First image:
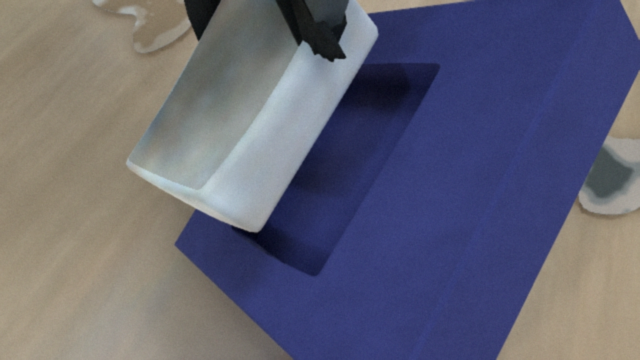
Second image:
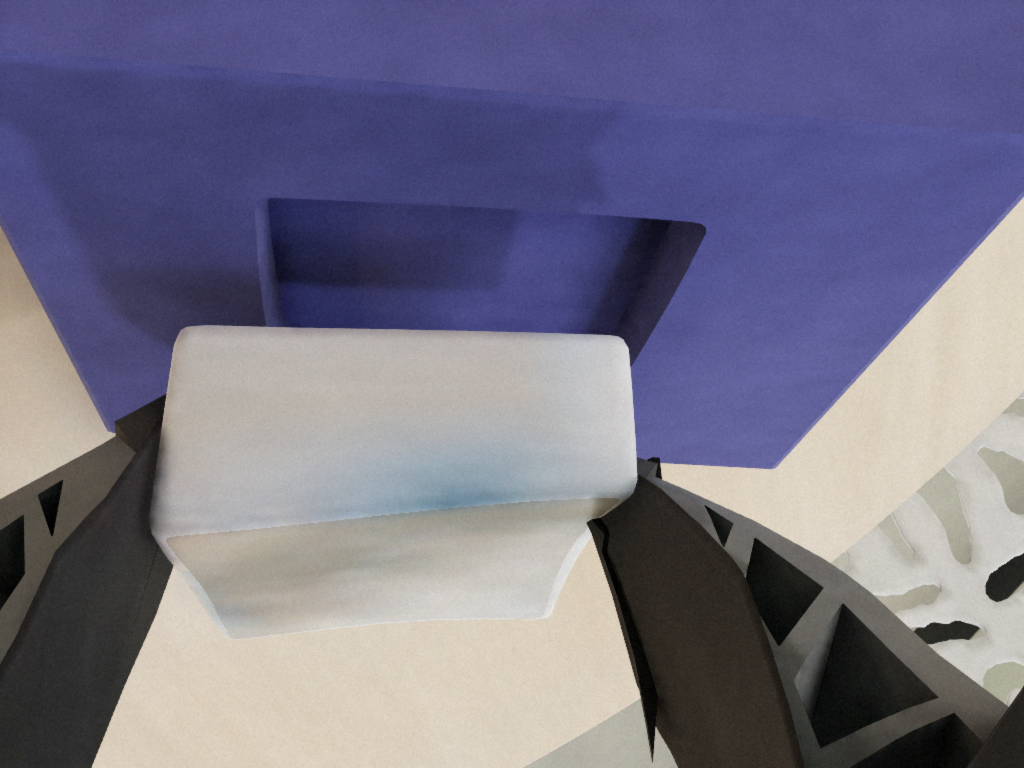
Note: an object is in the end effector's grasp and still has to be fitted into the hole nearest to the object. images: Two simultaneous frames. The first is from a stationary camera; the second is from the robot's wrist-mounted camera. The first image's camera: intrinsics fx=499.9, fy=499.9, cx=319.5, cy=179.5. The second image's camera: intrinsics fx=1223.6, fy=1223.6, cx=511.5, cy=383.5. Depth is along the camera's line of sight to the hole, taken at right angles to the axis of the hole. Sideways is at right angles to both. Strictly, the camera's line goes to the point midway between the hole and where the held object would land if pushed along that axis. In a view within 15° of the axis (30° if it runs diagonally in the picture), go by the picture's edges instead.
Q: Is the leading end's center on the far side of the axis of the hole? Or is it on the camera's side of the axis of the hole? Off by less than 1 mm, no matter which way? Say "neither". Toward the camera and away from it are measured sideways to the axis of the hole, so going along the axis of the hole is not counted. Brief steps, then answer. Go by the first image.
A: The first image: leading end at (273, 124), hole at (322, 155)
The second image: leading end at (401, 428), hole at (460, 330)
Let g be the gap along the axis, d the offset away from the first image's camera, and s the offset downward in the first image
s ≈ 1.3 mm
In the first image it looks 16.7 mm out along the axis: 0.84 g + 0.55 d = 16.7
In the second image it looks -7.4 mm across the axis (right is positive): -0.97 d - 0.26 s = -7.4
Solving: g = 15.1 mm, d = 7.3 mm
=> Far side

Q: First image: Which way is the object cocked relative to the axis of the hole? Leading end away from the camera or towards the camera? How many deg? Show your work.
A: If it were straight, the object would be seen about 63° from end-on
It's seen about 62° from end-on
Its back end leans 63 - 62 = 1° towards the camera, so its leading end points away from the camera
=> Away, 1°

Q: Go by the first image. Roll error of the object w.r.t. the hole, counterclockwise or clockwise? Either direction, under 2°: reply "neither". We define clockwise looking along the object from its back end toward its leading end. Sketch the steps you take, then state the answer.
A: Across its leading end, its midline runs from (216, 218) to (326, 36)
Matched to the hole, that would run from (215, 218) to (327, 36)
So it's rolled about 1° counterclockwise
=> neither

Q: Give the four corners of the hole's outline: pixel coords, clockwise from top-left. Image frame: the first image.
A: (326, 62), (443, 63), (316, 289), (227, 228)

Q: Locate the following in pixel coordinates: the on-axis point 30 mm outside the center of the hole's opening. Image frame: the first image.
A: (244, 97)

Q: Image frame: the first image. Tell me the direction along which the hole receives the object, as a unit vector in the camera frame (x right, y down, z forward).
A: [0.67, 0.47, 0.57]

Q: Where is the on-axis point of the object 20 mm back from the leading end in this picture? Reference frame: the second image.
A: (396, 573)

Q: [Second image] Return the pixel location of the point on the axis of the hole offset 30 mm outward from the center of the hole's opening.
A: (452, 538)

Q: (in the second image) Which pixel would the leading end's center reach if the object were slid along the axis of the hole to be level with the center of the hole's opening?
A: (407, 326)

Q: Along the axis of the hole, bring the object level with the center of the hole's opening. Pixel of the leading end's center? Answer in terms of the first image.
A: (309, 151)

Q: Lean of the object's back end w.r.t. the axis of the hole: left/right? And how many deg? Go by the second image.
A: Right, 1°
